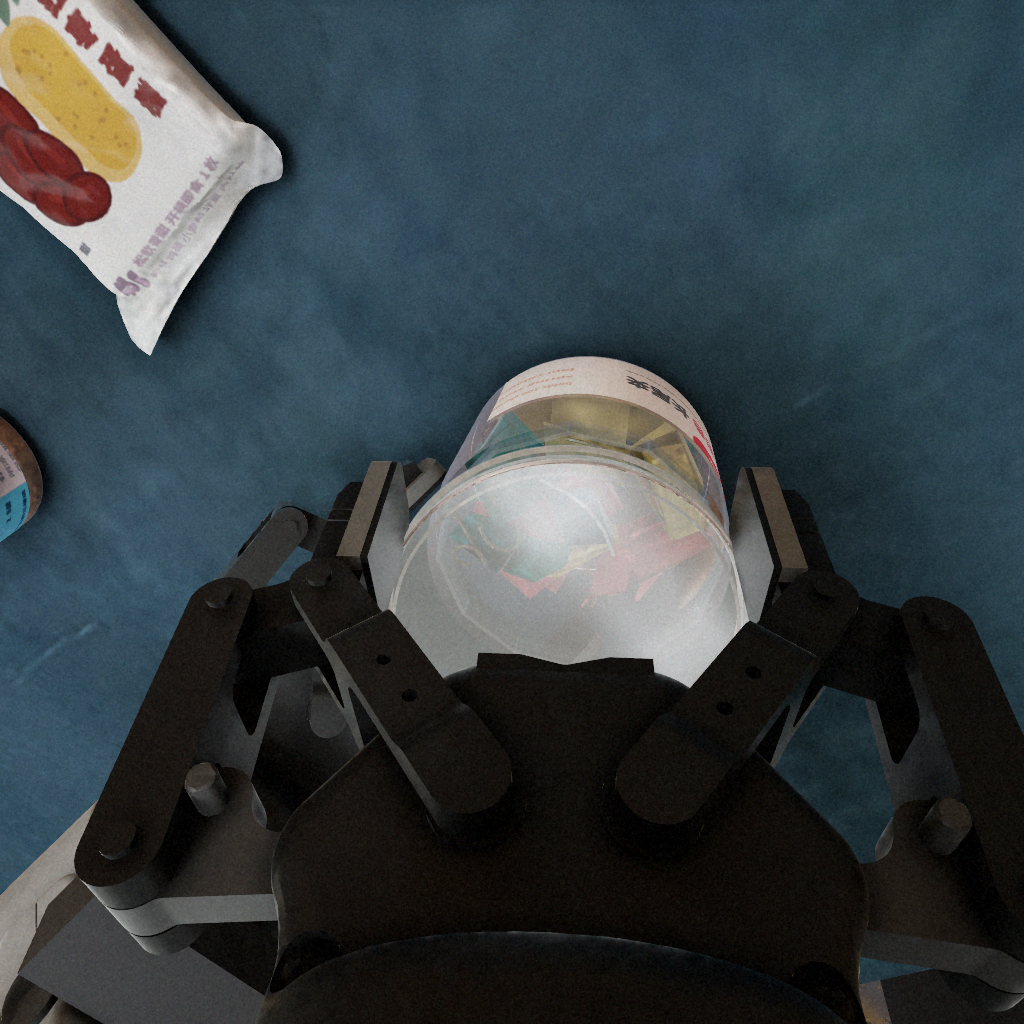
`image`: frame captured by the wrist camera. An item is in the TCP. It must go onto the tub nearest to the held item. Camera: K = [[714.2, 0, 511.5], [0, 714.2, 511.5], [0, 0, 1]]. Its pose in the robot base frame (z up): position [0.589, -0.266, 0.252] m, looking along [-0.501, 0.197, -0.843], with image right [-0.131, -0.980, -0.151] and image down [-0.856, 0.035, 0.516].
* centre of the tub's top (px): (575, 561)
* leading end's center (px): (563, 614)
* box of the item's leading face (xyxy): [387, 443, 743, 754]
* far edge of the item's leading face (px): (546, 754)
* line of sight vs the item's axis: 30°
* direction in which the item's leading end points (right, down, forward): [0.05, -0.38, 0.92]
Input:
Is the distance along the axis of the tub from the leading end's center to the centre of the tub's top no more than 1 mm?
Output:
no
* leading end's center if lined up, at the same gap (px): (566, 624)
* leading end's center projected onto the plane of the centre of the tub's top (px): (572, 551)
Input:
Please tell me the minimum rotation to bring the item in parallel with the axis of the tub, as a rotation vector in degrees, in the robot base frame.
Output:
[-7, -8, 0]
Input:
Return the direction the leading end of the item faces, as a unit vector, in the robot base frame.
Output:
[-0.14, 0.12, -0.98]
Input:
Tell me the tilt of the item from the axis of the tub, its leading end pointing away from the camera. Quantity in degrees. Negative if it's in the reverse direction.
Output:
+10
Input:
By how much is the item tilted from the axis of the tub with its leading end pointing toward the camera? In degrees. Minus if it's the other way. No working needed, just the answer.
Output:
-10
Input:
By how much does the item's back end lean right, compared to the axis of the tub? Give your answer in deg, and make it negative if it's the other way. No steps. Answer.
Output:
+5
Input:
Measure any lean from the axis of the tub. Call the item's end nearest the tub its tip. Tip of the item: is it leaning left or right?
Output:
Left.
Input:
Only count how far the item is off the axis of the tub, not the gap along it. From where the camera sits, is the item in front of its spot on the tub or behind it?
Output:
in front
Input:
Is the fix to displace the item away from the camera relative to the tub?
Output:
Yes
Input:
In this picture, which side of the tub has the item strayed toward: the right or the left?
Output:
It has strayed toward the left.
